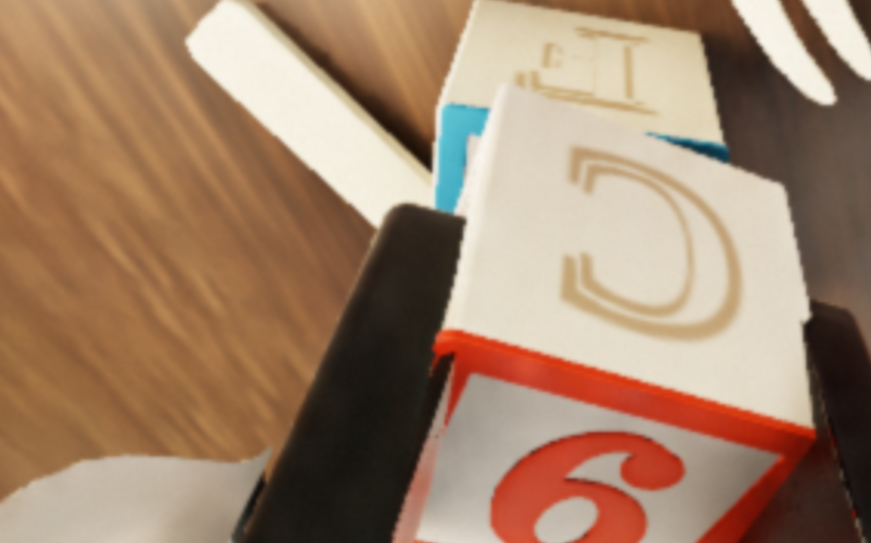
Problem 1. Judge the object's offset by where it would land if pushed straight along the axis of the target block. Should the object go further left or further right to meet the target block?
left
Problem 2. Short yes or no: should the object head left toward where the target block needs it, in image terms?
Yes
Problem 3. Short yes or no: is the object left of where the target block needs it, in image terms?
No
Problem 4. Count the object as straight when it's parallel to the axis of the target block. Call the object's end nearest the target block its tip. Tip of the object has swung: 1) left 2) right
2
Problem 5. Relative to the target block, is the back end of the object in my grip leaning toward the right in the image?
No
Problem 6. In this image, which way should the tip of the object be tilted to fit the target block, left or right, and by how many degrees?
Left, 2 degrees
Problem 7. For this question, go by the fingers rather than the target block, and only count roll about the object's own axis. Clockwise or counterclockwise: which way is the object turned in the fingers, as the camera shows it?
clockwise
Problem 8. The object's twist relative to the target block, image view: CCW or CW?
CW
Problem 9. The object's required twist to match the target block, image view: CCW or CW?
CCW
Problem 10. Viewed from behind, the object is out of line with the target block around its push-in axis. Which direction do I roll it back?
Counterclockwise
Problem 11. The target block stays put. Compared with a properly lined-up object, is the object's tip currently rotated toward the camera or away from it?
The tip is rotated 7° toward the camera.
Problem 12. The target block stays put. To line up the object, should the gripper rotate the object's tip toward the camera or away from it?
Rotate the tip 7° away from the camera.
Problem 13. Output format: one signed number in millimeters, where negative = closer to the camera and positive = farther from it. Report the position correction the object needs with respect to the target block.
2.1
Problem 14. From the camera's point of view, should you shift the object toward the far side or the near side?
The far side
